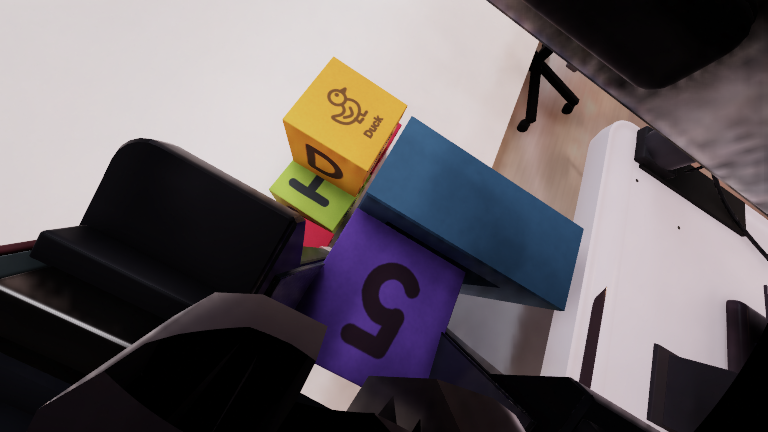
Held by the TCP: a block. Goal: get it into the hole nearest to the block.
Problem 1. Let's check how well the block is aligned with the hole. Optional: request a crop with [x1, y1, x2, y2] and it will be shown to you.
[300, 90, 630, 420]
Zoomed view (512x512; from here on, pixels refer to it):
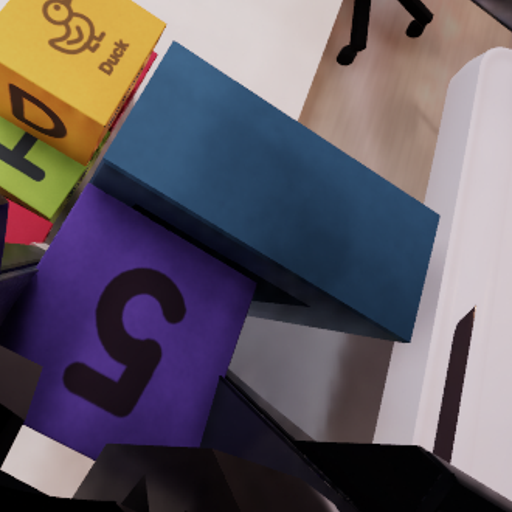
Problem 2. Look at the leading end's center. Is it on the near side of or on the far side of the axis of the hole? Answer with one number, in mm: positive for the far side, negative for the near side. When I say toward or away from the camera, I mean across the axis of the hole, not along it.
0
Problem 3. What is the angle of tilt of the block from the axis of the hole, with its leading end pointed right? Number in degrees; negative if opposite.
-1
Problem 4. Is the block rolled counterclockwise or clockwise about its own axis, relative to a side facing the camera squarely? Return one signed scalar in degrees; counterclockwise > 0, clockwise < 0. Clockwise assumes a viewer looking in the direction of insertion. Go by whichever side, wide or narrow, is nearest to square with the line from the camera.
-12
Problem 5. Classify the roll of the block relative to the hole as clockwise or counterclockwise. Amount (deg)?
0 degrees
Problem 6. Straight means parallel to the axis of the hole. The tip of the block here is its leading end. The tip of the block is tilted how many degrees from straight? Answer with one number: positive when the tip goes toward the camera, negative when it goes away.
-4°
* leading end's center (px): (144, 248)
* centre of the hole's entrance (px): (185, 261)
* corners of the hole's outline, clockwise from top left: (100, 230), (136, 203), (311, 307), (216, 297)
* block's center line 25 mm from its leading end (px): (106, 324)
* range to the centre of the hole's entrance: 11.6 cm
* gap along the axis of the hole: 2 mm
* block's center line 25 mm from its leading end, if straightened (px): (105, 324)
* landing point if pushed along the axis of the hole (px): (147, 241)
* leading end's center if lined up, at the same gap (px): (182, 268)
